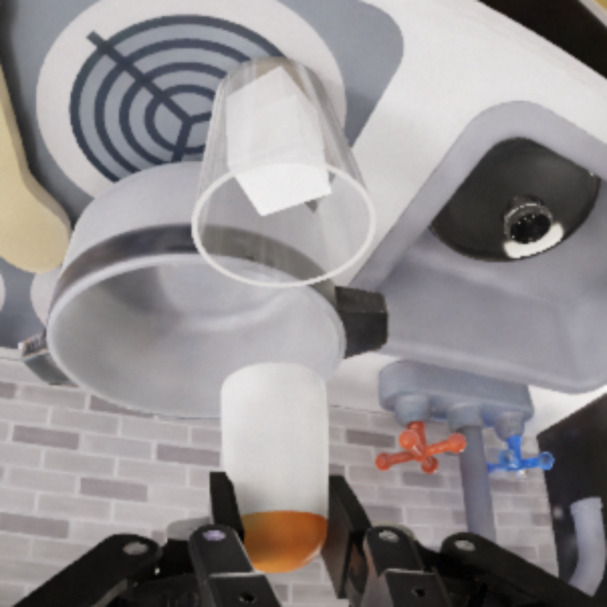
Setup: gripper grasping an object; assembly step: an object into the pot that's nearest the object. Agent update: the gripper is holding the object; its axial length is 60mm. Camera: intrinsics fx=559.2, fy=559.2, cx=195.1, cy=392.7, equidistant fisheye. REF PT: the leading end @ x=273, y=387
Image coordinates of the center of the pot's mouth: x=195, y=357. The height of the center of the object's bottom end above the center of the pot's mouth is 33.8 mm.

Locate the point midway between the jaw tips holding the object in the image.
x=272, y=502
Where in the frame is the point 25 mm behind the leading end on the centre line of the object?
x=275, y=459
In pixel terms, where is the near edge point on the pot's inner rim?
x=186, y=264
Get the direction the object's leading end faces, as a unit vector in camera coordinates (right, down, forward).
[0.03, -0.88, 0.47]
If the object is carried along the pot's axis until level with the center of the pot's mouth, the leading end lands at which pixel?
x=269, y=303
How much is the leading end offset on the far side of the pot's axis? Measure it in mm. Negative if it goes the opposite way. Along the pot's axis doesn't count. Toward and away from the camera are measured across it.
-37.5
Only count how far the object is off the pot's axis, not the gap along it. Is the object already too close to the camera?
Yes
